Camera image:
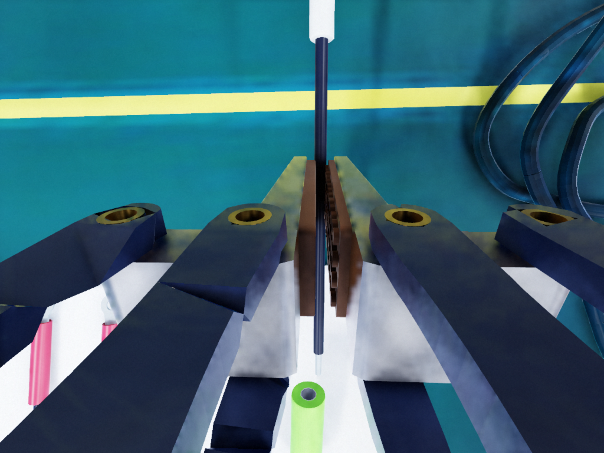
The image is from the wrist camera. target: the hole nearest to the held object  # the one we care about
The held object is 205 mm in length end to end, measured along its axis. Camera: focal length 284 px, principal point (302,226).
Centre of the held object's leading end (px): (318,373)
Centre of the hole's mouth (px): (308,394)
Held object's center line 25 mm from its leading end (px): (318,316)
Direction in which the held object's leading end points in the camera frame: [0.00, 0.98, 0.22]
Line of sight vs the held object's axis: 50.0°
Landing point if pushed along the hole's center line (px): (317,390)

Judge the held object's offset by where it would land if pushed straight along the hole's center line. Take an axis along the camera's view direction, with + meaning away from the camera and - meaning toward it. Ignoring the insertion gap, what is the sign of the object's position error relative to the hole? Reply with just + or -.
+

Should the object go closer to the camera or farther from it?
Closer

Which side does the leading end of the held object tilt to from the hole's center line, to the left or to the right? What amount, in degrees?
1.8° right

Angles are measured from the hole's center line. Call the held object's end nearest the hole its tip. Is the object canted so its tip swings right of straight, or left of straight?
Right

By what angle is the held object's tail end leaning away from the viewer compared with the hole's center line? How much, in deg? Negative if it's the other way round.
0.8

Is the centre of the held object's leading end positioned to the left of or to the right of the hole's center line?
Right

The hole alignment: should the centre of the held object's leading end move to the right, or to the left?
Left
